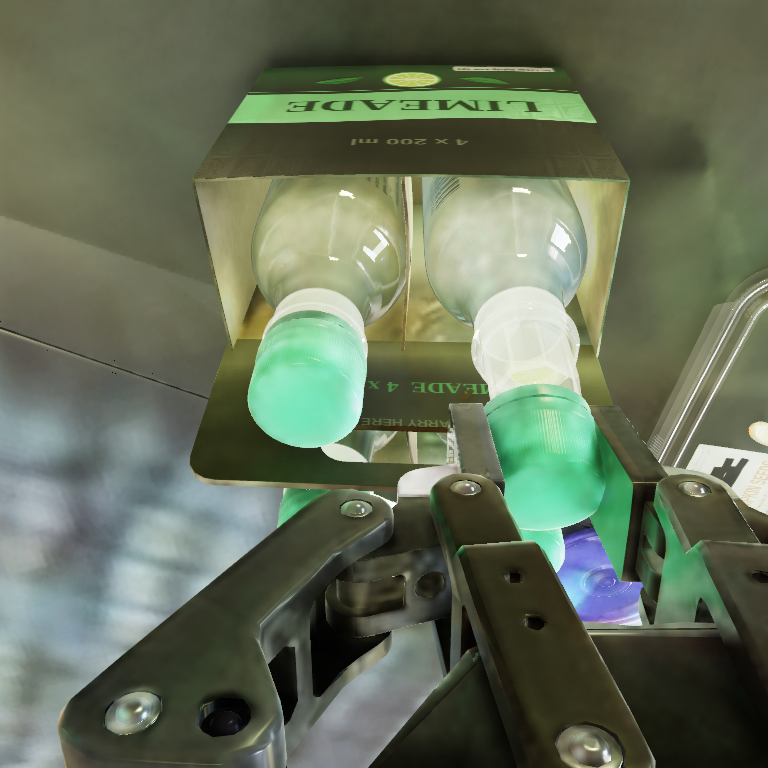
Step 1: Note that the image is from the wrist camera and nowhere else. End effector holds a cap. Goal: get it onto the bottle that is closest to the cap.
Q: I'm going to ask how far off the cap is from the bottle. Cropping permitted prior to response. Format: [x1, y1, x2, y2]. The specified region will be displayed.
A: [400, 320, 630, 550]
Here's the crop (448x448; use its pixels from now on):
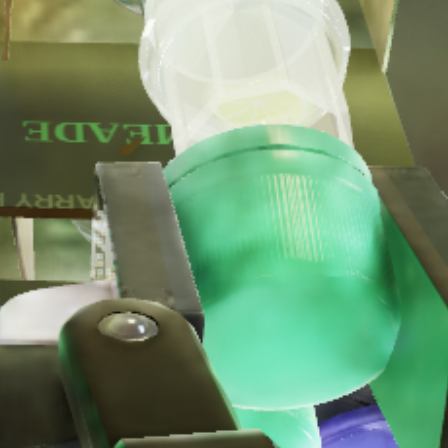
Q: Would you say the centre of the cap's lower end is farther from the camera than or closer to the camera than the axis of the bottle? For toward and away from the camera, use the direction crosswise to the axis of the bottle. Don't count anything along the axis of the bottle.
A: Farther
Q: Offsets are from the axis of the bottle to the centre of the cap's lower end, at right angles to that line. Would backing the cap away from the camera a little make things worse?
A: Yes
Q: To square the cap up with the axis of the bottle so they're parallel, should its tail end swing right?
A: Yes
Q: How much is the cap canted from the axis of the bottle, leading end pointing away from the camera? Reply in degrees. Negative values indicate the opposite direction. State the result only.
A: -9
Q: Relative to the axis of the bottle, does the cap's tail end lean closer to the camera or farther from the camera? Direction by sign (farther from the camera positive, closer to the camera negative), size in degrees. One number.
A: 9
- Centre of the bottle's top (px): (265, 153)
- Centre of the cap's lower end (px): (259, 198)
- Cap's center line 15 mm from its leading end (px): (276, 304)
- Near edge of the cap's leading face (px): (242, 125)
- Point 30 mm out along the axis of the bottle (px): (306, 346)
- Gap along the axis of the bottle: 2 mm
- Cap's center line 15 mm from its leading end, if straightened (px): (277, 290)
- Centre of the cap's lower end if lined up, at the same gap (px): (267, 165)
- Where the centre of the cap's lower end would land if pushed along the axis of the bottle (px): (256, 187)
